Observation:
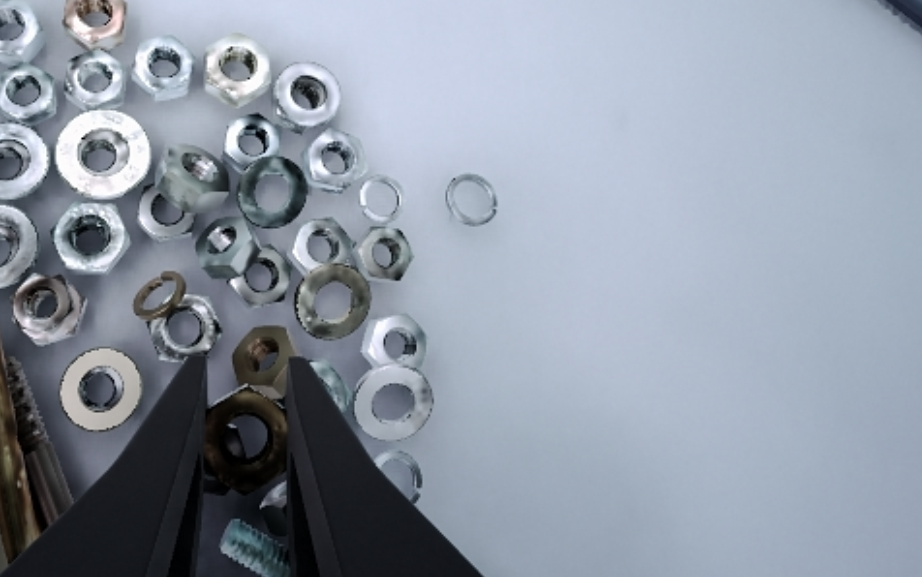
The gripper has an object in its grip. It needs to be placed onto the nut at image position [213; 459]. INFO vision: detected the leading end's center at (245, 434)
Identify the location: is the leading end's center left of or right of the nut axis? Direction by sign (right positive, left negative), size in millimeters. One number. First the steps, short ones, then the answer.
Leading end at (245, 434), nut at (213, 459)
Gap along the axis ≈ 15.9 mm
Pushed straight on, it lands at (234, 423)
Its miss has a component of 20.3 px right
Scale that way ≈ 5.02 px/mm
Offset = 20.3 / 5.02 = 4.0 mm
Answer: +4.0
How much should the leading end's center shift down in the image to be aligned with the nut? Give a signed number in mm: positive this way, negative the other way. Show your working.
Leading end at (245, 434), nut at (213, 459)
Gap along the axis ≈ 15.9 mm
Pushed straight on, it lands at (234, 423)
Its miss has a component of 34.9 px up in the image
Scale that way ≈ 5.43 px/mm
Offset = 34.9 / 5.43 = 6.4 mm
Answer: +6.4
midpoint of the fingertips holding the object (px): (247, 382)
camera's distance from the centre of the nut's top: 13.4 cm
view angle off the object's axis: 8 deg
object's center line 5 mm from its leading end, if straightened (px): (249, 437)
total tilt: 7 deg
